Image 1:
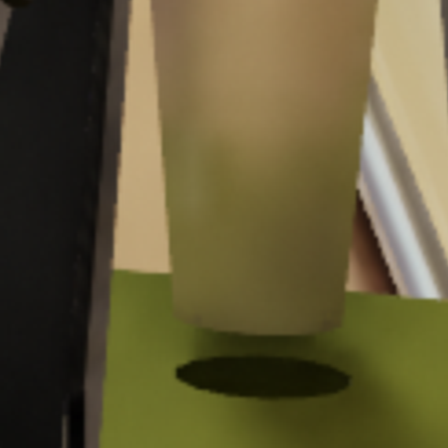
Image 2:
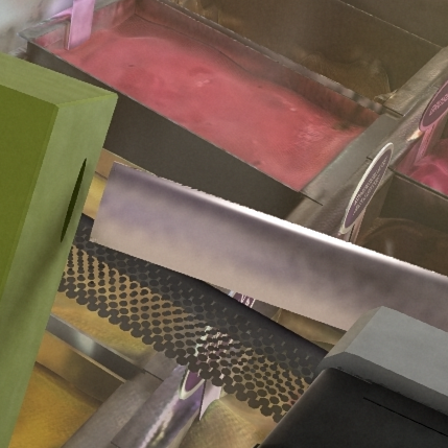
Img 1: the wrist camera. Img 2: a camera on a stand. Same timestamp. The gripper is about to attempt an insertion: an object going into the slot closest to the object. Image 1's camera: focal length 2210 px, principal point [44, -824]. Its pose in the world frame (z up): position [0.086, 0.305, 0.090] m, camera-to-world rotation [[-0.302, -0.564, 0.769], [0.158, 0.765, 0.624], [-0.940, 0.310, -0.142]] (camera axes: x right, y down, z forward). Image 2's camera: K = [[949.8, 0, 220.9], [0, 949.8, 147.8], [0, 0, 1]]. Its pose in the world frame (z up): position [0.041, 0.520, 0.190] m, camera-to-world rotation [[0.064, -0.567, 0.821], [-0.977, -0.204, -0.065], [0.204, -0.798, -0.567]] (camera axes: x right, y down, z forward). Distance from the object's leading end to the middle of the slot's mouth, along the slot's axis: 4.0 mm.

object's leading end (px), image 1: [257, 318]
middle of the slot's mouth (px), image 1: [262, 377]
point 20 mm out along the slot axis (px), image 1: [262, 340]
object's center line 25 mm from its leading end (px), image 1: [259, 234]
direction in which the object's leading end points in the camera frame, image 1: [0.07, 0.68, 0.73]
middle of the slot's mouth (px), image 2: [73, 200]
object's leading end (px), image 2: [101, 201]
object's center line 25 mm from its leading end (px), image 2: [226, 244]
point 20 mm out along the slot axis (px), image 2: [172, 238]
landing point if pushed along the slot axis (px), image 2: [82, 193]
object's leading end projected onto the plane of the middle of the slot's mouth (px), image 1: [257, 325]

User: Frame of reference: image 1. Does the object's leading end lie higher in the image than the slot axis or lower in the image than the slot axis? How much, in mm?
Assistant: 4.6 mm higher

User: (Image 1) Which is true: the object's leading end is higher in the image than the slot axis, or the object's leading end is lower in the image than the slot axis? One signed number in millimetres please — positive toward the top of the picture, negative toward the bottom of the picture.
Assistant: +4.6

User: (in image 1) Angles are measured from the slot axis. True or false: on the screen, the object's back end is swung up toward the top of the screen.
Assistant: True

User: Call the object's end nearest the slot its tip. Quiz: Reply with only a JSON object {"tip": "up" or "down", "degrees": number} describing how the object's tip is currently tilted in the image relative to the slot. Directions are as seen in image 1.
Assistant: {"tip": "down", "degrees": 6.0}

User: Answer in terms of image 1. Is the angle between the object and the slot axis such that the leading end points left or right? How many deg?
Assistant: 0.7° left

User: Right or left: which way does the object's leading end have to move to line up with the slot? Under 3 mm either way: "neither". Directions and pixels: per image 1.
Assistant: neither
